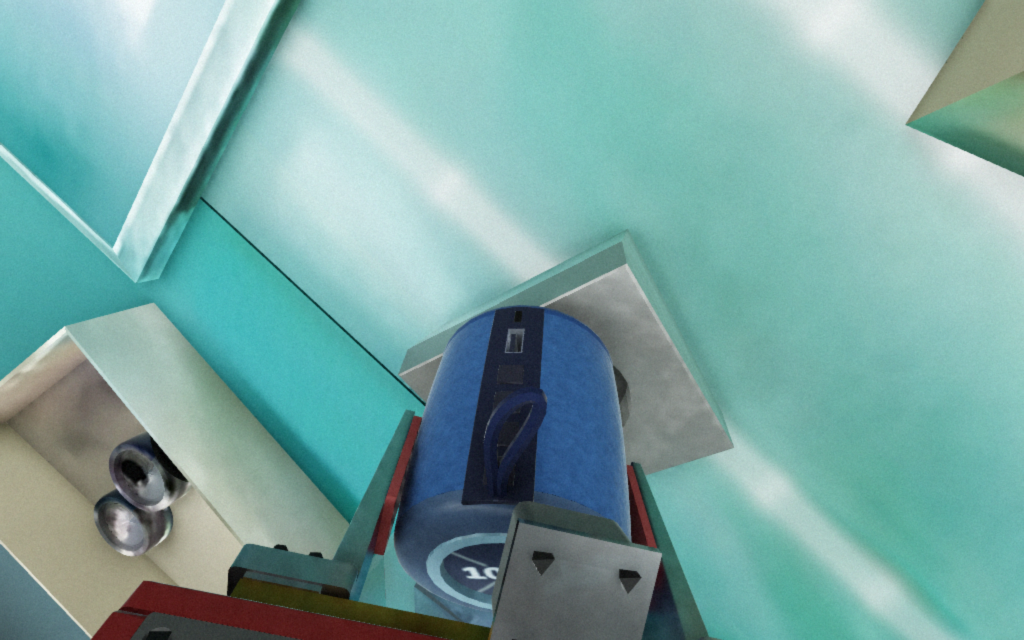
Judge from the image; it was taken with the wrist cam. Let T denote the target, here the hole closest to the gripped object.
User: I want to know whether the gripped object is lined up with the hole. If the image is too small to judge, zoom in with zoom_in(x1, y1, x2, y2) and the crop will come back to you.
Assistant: zoom_in(360, 180, 760, 580)
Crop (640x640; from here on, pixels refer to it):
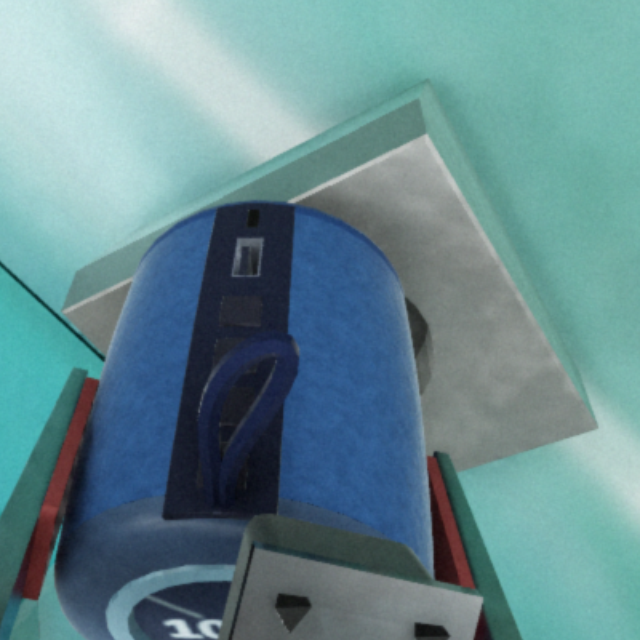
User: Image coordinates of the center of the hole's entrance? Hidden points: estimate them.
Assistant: [306, 359]
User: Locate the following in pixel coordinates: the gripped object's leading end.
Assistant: [267, 304]
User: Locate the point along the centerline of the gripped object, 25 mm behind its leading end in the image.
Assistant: [261, 375]
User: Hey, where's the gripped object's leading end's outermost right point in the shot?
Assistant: [403, 312]
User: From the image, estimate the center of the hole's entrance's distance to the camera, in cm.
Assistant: 24.9 cm
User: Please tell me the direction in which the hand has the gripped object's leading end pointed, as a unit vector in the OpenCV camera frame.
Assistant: [0.08, -0.63, 0.77]
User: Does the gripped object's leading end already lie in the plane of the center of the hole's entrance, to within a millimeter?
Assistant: no
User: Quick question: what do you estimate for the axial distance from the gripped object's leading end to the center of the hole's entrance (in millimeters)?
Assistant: 8.0 mm
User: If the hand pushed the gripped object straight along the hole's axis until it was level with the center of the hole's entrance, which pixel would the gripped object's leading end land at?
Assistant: [268, 286]
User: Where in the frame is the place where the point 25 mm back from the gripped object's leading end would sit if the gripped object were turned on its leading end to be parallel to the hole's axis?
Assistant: [262, 371]
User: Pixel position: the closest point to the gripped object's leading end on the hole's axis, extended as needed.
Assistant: [305, 379]
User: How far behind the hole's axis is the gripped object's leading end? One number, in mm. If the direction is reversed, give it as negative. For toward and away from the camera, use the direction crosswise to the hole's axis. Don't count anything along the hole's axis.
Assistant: -28.4
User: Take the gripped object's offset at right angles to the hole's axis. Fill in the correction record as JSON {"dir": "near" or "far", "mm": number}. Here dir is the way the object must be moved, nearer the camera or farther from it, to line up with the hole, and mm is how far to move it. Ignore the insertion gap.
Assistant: {"dir": "far", "mm": 28.4}
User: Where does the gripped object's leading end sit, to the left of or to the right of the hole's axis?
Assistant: left
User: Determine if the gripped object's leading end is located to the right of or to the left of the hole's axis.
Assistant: left
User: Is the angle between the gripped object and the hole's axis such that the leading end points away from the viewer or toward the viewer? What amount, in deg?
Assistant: toward, 3 degrees
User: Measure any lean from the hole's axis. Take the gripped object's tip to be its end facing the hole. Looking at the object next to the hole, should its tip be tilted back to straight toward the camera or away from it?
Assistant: Its tip should be tilted back away from the camera.
